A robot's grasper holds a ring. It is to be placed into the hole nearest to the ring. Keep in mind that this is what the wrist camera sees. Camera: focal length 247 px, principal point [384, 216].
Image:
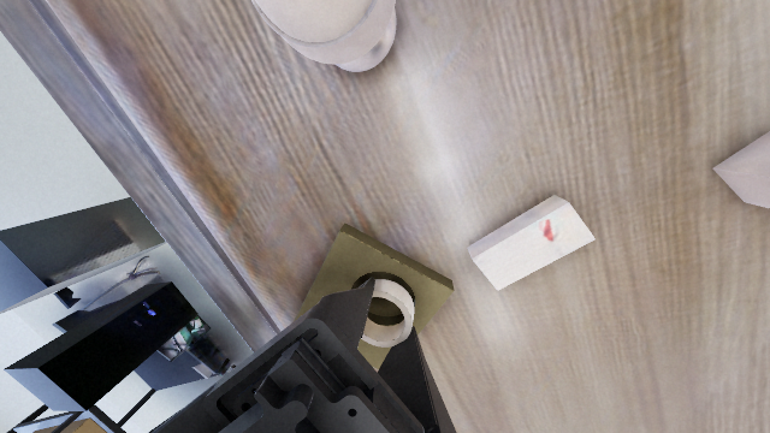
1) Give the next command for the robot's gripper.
Tilt the ring's rear end 5 deg right and 5 deg to the far side, pivoting on its leading end. Move the ring 0.2 cm left. Then slide it straight in.
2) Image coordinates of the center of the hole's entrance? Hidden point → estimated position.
[382, 299]
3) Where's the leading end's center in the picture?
[384, 306]
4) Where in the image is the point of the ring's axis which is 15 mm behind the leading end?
[379, 320]
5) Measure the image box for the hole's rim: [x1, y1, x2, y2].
[350, 271, 415, 325]
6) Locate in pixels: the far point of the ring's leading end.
[379, 330]
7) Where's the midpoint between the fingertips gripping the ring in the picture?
[387, 308]
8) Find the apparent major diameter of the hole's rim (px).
66 px
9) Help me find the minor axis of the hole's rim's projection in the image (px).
52 px
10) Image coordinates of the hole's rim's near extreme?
[387, 272]
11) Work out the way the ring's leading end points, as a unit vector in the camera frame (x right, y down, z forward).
[0.20, -0.25, 0.95]
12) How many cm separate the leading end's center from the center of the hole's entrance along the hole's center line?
0.4 cm
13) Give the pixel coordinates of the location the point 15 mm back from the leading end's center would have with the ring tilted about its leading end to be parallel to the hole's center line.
[381, 322]
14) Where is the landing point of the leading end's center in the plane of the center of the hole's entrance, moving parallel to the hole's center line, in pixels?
[385, 302]
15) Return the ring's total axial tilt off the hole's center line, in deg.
7 deg
